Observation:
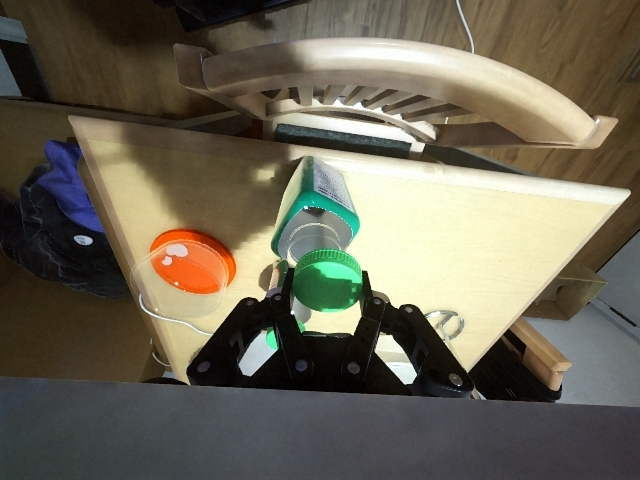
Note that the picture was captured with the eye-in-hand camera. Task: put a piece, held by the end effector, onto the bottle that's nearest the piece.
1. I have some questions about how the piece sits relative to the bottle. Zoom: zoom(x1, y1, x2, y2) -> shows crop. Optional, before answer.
zoom(270, 190, 400, 320)
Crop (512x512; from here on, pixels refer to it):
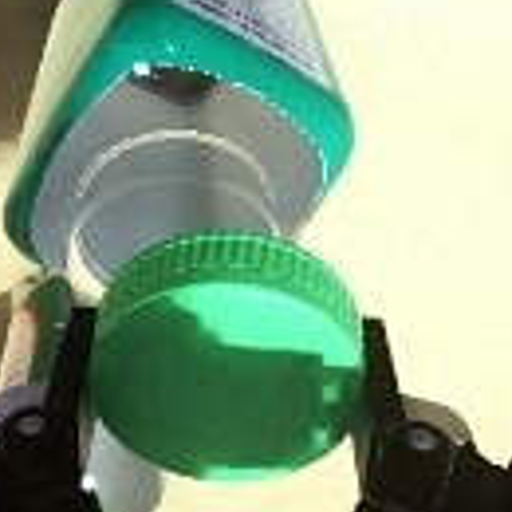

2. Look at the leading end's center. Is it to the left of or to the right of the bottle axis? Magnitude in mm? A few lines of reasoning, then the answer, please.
Leading end at (228, 336), bottle at (175, 231)
Gap along the axis ≈ 36.0 mm
Pushed straight on, it lands at (220, 242)
Its miss has a component of 44.2 px to the right
Scale that way ≈ 3.92 px/mm
Offset = 44.2 / 3.92 = 11.3 mm
Answer: right, 11.3 mm

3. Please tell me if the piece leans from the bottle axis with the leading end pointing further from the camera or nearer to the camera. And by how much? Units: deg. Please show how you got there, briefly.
If it were straight, the piece would be seen about 42° from end-on
It's seen about 43° from end-on
Its tail end leans 43 - 42 = 1° further from the camera, so its leading end points nearer to the camera
Answer: nearer, 1°

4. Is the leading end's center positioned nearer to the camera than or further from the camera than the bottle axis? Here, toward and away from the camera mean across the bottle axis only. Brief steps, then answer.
Leading end at (228, 336), bottle at (175, 231)
Gap along the axis ≈ 36.0 mm
Pushed straight on, it lands at (220, 242)
Its miss has a component of 12.2 px further from the camera
Scale that way ≈ 3.2 px/mm
Offset = 12.2 / 3.2 = 3.8 mm
Answer: further

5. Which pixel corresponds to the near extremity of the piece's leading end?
(225, 229)

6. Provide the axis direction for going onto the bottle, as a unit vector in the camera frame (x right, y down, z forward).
[-0.02, -0.54, 0.84]

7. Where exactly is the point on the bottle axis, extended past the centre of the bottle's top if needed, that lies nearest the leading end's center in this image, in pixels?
(176, 325)

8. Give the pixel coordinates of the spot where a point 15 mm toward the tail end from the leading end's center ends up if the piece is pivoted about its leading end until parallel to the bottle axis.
(231, 385)
